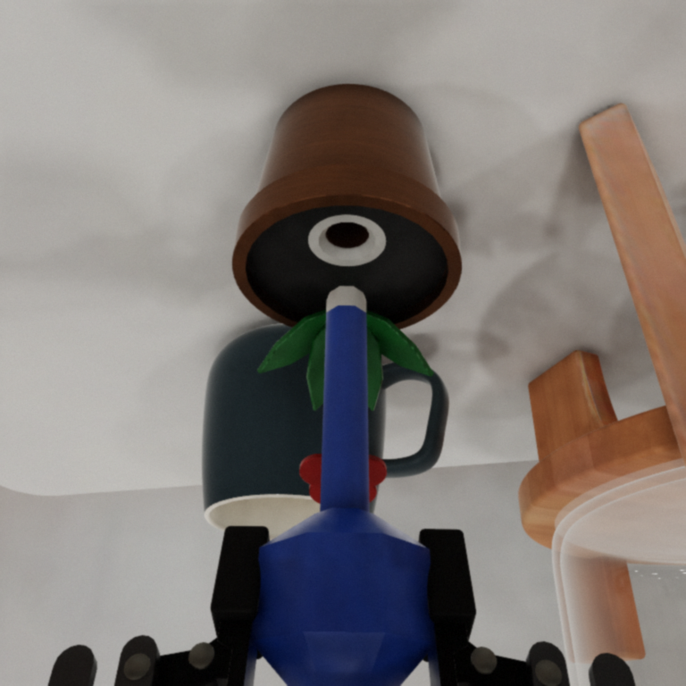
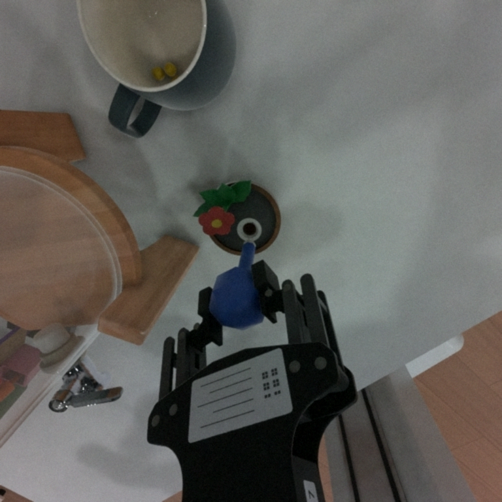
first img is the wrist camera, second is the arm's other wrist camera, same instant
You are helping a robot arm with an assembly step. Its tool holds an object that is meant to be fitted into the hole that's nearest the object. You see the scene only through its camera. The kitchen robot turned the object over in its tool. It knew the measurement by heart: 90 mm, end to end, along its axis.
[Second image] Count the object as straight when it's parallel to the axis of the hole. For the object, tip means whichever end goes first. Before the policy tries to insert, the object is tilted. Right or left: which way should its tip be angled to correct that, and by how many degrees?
Right, 2 degrees

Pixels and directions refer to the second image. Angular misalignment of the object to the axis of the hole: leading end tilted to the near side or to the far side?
near side

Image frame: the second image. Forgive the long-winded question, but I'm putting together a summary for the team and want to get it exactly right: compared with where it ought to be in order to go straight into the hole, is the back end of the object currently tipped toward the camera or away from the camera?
Away

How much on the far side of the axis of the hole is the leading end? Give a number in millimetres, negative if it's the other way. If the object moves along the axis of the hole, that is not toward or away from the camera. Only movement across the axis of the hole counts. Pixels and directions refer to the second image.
+3.6
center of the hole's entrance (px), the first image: (347, 241)
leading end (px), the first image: (346, 296)
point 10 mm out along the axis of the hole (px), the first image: (346, 269)
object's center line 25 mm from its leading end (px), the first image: (345, 379)
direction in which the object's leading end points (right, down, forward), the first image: [0.01, -0.82, 0.57]
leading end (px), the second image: (249, 244)
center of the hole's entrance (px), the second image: (249, 229)
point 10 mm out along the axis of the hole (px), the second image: (248, 233)
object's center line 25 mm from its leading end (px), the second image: (246, 258)
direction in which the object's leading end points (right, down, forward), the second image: [0.08, -0.45, 0.89]
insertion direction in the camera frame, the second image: [0.09, -0.41, 0.91]
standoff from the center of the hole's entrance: 22.4 mm
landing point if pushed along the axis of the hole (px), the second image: (252, 234)
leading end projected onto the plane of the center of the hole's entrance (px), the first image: (347, 230)

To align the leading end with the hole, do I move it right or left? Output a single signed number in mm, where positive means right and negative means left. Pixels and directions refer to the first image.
-0.1

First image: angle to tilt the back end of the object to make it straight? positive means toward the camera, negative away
-3°
